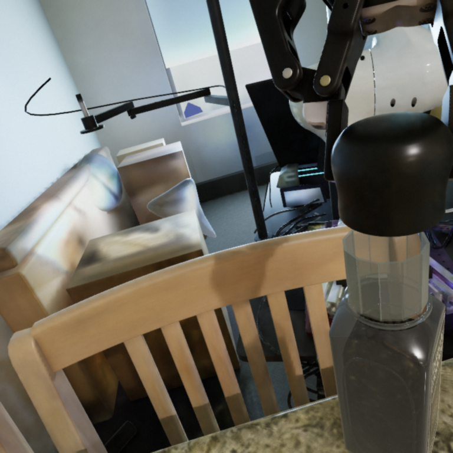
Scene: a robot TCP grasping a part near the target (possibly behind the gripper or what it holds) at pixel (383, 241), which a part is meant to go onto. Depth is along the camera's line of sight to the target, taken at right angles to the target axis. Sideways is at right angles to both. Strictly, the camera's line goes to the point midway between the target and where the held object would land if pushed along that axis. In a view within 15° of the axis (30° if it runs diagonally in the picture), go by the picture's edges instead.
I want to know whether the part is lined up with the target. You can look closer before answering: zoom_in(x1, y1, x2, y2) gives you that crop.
zoom_in(253, 80, 453, 280)
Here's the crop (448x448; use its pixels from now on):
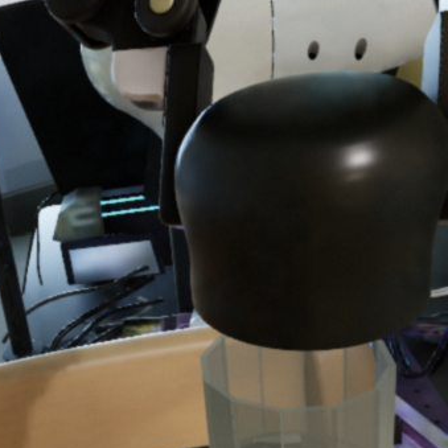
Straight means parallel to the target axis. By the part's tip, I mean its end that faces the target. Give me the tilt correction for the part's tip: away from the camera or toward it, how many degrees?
Toward the camera, 4°
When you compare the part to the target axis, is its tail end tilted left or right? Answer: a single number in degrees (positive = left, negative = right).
-1
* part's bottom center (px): (304, 288)
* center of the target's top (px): (292, 360)
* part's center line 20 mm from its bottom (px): (303, 204)
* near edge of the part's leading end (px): (306, 351)
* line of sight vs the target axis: 58 degrees
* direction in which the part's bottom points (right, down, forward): [0.25, 0.82, 0.51]
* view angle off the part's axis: 58 degrees
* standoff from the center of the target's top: 18 mm
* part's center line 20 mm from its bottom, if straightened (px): (301, 202)
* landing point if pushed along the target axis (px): (306, 359)
